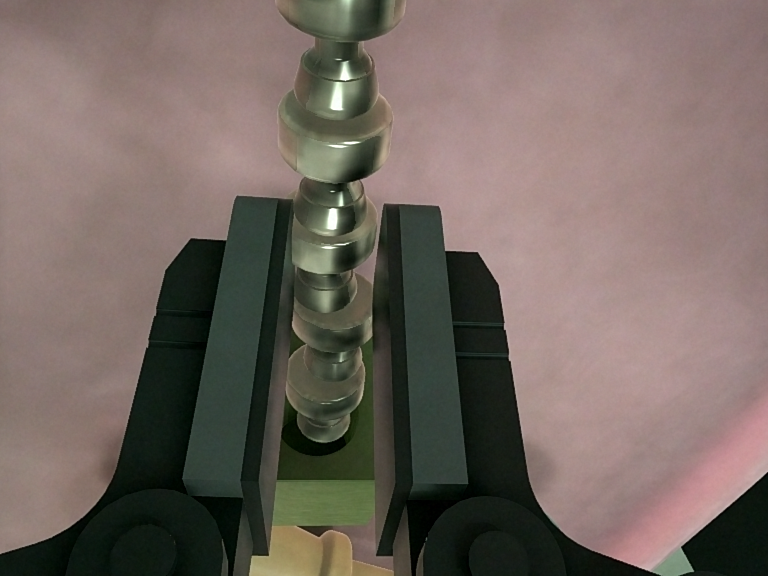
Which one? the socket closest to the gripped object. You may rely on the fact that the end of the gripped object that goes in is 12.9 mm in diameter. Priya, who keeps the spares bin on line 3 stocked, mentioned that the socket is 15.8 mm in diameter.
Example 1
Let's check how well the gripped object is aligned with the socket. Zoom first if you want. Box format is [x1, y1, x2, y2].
[140, 246, 470, 576]
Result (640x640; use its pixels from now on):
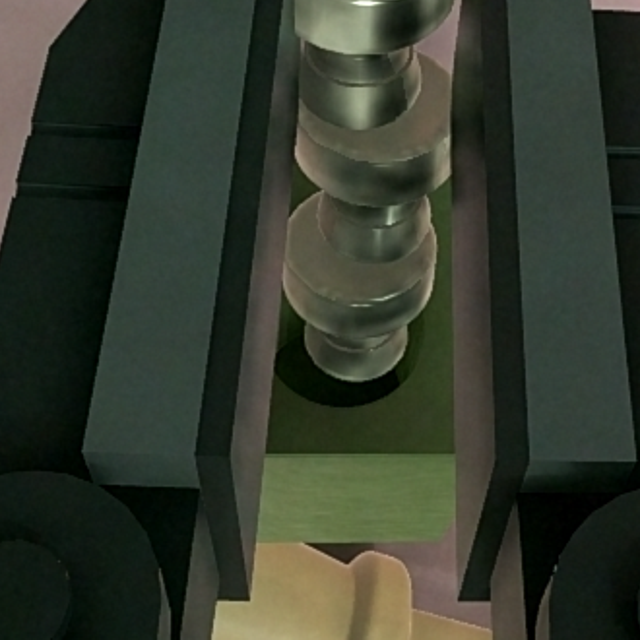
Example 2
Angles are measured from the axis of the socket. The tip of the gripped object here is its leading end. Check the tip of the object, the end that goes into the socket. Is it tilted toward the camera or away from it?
Toward the camera
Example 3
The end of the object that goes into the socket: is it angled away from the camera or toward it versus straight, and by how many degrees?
Toward the camera, 12.6°
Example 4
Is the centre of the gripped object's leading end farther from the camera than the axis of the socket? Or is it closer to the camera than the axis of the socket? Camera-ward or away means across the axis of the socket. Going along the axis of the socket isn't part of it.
Closer
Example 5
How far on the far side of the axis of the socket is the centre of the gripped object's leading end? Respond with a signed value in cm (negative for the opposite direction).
-0.33
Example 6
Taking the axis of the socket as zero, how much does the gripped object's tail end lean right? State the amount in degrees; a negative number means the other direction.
-5.3
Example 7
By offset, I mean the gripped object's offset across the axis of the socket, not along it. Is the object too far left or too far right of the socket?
right
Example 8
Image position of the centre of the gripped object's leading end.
(356, 345)
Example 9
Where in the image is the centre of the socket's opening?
(343, 327)
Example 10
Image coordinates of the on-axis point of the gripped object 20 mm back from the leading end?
(361, 212)
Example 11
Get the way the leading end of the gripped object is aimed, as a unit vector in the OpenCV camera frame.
[-0.09, 0.68, 0.73]
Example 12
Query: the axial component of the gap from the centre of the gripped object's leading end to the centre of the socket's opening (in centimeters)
0.52
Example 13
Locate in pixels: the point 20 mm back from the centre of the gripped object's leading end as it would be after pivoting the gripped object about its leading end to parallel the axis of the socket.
(374, 263)
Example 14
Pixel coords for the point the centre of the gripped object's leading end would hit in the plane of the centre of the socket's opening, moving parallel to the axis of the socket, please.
(352, 363)
